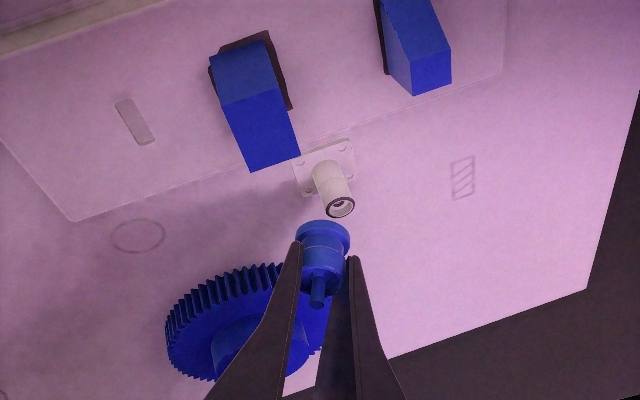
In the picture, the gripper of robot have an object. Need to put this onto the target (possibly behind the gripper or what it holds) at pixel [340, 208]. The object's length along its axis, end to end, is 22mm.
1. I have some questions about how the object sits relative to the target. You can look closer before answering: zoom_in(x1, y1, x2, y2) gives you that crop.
zoom_in(240, 170, 400, 330)
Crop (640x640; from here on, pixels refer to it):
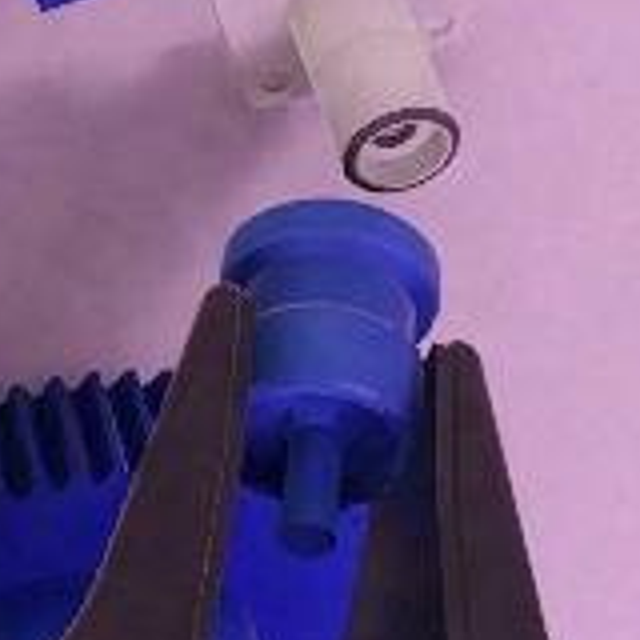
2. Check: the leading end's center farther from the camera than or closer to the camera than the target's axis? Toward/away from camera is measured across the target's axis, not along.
Farther
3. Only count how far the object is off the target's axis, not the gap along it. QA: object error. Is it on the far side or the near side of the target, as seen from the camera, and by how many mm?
Far side, 1.5 mm
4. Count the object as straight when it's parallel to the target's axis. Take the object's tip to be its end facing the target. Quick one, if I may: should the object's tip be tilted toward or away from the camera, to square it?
Toward
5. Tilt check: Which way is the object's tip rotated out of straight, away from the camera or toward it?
The tip is rotated 8° away from the camera.
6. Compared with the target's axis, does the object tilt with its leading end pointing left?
No
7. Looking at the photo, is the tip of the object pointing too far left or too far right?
It's pointing too far right.
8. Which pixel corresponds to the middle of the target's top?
[403, 155]
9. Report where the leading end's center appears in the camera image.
[331, 265]
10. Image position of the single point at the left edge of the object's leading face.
[226, 278]
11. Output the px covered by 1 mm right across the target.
14.7
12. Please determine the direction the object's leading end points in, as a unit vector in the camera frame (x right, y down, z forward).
[0.07, -0.72, 0.69]
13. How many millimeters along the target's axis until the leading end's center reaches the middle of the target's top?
5.4 mm
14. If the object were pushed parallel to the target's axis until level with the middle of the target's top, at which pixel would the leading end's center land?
[309, 205]
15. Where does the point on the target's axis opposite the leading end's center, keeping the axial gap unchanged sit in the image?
[427, 215]
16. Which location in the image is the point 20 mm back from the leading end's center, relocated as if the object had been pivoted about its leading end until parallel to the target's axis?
[420, 511]
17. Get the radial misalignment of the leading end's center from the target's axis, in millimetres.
7.3 mm
